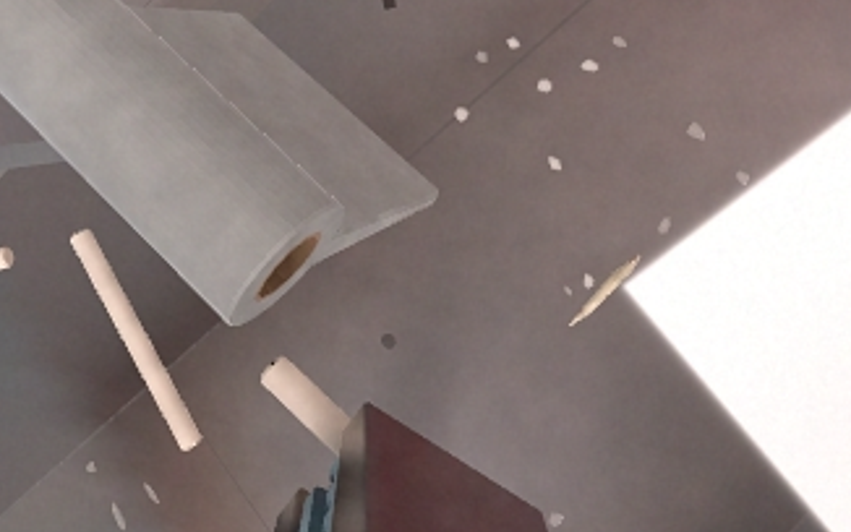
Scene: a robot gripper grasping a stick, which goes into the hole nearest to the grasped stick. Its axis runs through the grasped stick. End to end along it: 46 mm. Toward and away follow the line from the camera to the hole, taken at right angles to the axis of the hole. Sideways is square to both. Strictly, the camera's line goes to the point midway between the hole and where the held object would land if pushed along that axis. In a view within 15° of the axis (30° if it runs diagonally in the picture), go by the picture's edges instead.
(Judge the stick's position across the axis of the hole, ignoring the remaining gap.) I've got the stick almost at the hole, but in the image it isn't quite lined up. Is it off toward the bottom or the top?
bottom
